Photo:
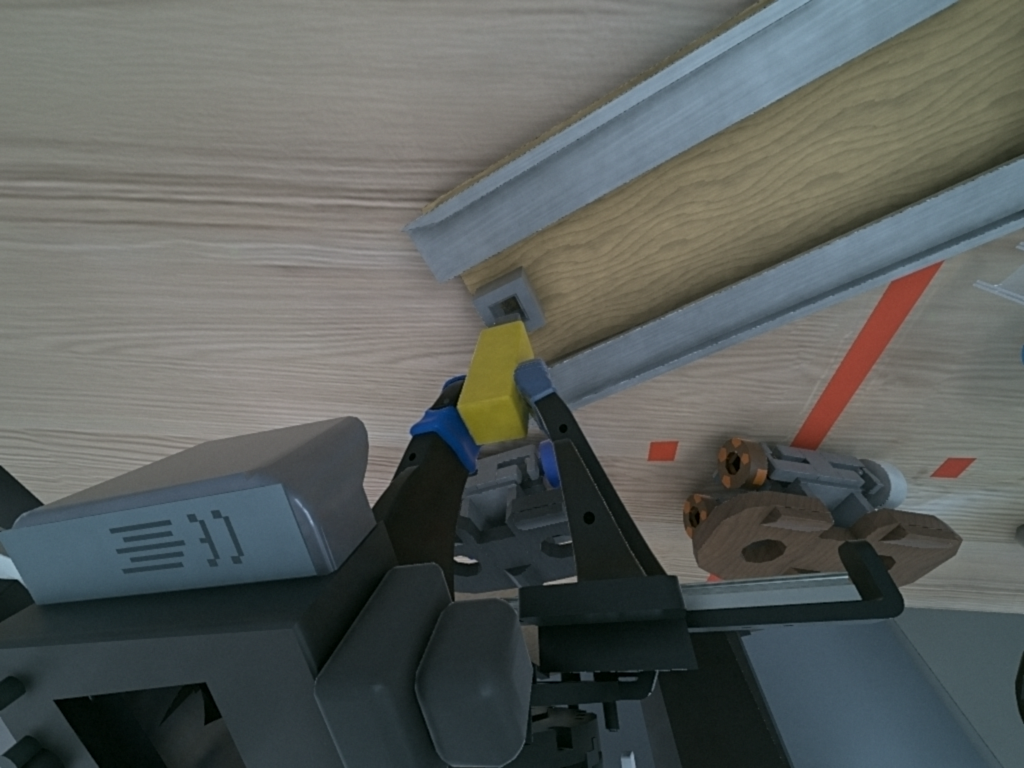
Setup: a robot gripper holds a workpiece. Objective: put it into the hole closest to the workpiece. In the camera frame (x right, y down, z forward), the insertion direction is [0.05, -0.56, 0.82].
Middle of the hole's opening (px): [509, 313]
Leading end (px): [511, 323]
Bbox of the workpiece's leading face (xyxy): [497, 311, 525, 335]
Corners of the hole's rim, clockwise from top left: [488, 307], [515, 294], [529, 319], [503, 331]
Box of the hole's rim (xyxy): [488, 294, 529, 331]
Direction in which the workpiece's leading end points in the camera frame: [0.09, -0.60, 0.79]
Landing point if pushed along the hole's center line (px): [512, 318]
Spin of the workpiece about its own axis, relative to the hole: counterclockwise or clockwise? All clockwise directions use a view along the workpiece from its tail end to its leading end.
Clockwise
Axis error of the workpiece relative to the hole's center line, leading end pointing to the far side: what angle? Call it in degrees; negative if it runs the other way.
-3
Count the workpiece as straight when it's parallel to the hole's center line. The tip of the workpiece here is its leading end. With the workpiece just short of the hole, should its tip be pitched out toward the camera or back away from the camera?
Back away from the camera
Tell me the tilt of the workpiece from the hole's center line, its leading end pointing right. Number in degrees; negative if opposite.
+2
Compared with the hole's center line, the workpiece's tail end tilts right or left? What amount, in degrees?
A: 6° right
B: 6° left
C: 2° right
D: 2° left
D
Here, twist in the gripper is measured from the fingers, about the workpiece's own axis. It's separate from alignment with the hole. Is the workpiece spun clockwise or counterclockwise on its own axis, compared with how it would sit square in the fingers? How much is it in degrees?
Clockwise, 1°
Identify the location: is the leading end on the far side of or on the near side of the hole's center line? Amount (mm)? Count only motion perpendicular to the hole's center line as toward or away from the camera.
Far side, 2 mm
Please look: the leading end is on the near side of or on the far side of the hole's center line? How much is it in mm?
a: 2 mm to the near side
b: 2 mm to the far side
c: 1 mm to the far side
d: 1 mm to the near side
b
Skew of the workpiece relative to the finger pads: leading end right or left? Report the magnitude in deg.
Right, 1°
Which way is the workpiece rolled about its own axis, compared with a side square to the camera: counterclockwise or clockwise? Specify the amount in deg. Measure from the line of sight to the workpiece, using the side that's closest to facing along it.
Counterclockwise, 28°
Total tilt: 4°
